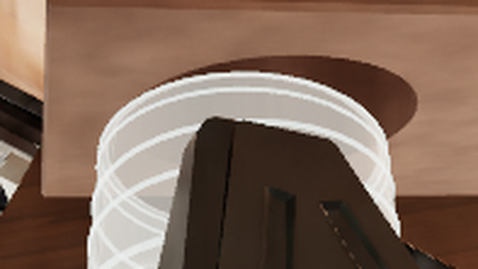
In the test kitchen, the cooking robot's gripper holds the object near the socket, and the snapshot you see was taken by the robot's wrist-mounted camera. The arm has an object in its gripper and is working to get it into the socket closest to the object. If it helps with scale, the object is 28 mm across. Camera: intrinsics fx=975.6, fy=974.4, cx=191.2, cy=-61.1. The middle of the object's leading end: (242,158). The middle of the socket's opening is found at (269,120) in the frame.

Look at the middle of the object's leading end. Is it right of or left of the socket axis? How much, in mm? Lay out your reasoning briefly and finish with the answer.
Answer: Leading end at (242,158), socket at (269,120)
Gap along the axis ≈ 3.9 mm
Pushed straight in, it lands at (239,120)
Its miss has a component of 29.8 px left
Scale that way ≈ 10.13 px/mm
Offset = 29.8 / 10.13 = 2.9 mm
Answer: 2.9 mm left

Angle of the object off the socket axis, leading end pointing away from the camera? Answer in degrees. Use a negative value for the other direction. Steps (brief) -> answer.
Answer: If it were straight, the object would be seen about 70° from end-on
It's seen about 57° from end-on
Its rear end leans 70 - 57 = 13° towards the camera, so its leading end points away from the camera
Answer: 13
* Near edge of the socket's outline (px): (265,56)
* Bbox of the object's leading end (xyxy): [98, 70, 387, 230]
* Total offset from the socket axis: 3.0 mm
